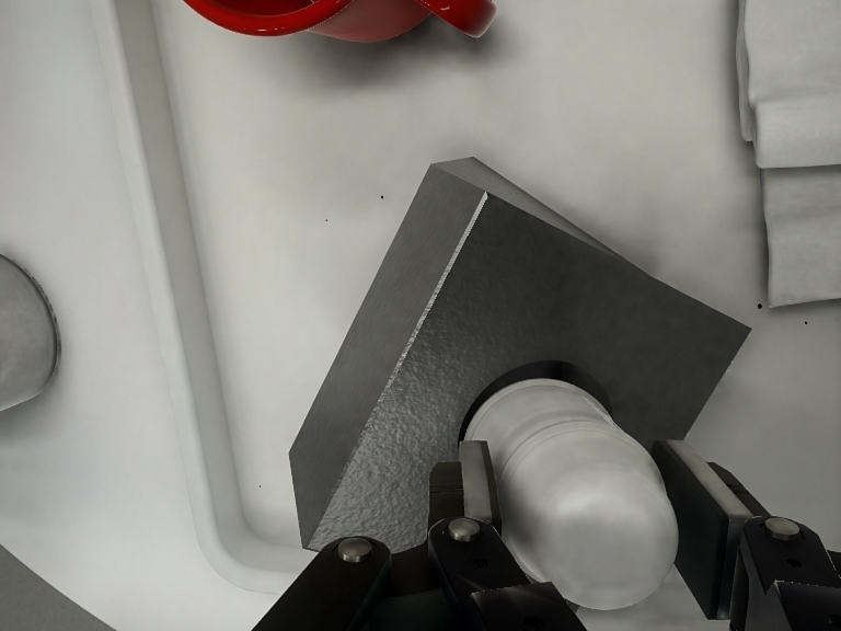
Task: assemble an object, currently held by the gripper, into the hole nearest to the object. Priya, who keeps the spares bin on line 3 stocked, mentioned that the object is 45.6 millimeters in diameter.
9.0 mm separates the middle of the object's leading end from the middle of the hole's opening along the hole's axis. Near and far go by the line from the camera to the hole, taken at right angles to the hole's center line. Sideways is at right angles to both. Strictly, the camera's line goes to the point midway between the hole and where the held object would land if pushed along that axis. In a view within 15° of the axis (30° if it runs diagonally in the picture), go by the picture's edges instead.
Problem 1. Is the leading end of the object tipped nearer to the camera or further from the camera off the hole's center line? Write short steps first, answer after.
Leading end at (540, 457)
50 mm back along its center line: (580, 508)
If it were straight, that would be at (632, 572)
The difference has a component of 67.7 px nearer to the camera
At about 3.37 px/mm, that's 67.7 / 3.37 = 20.1 mm
Its back end leans asin(20.1 / 50) = 24° that way, so its leading end points further from the camera
So: further
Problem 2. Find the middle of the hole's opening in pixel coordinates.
(537, 437)
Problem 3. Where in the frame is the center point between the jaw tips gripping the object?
(567, 477)
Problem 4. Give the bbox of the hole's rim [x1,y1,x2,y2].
[457, 360, 612, 509]
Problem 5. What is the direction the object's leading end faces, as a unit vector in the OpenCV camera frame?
[0.01, -0.02, 1.00]
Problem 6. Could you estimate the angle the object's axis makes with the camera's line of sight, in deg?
16 degrees
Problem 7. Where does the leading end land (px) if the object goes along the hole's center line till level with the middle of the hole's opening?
(528, 441)
